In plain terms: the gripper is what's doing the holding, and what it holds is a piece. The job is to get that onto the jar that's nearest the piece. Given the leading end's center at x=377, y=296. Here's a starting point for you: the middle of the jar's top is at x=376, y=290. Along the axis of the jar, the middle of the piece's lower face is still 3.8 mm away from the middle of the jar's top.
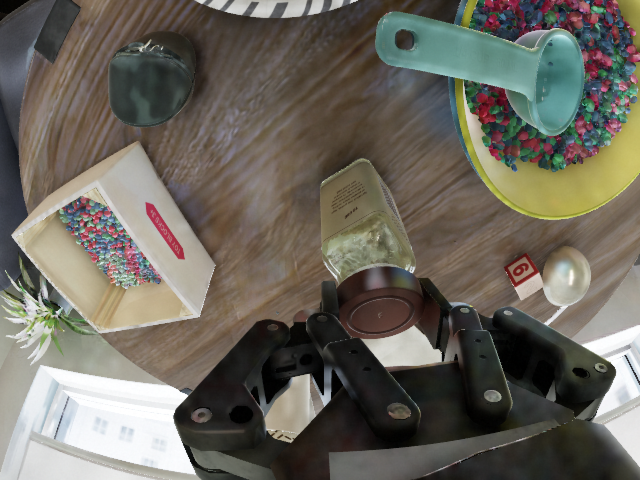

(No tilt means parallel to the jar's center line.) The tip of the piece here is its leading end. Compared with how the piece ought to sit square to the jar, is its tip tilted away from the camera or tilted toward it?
Toward it
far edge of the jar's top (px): x=380, y=313
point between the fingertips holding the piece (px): x=373, y=296
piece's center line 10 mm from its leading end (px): x=380, y=312
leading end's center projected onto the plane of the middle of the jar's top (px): x=376, y=290
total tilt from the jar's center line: 5°
